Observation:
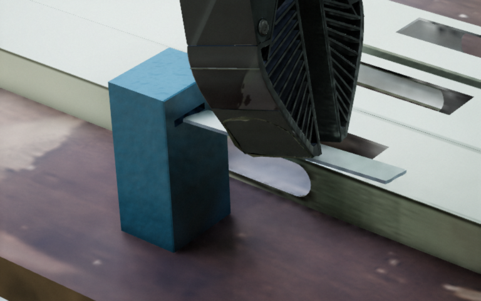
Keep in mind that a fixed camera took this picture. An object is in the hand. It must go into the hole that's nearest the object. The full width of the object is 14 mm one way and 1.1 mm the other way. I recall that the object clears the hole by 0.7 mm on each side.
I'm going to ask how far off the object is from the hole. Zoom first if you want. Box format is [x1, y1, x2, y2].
[150, 70, 250, 170]
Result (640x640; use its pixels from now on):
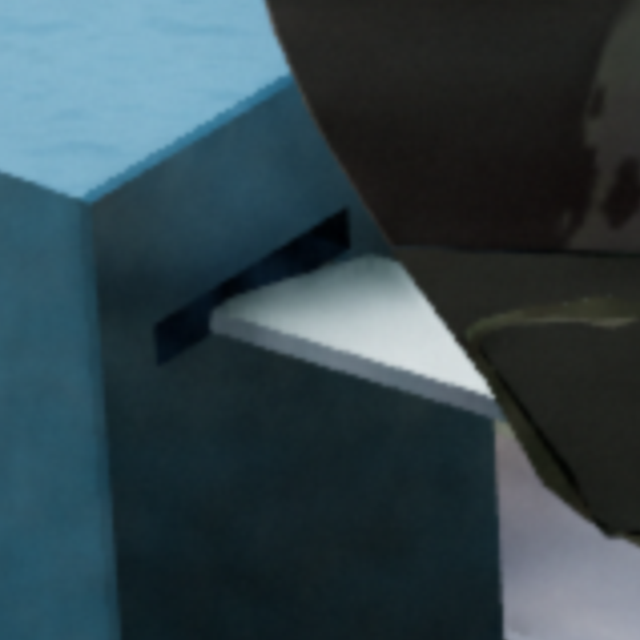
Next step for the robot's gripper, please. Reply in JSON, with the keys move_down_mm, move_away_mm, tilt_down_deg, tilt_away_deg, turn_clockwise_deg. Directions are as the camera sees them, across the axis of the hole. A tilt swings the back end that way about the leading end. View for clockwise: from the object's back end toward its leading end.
{"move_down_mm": 0.4, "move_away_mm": 0.2, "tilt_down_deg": 2, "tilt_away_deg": -3, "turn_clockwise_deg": -13}
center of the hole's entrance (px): [253, 286]
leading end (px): [282, 289]
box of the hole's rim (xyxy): [153, 205, 350, 368]
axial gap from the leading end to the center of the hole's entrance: 2.0 mm
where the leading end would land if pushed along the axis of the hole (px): [252, 278]
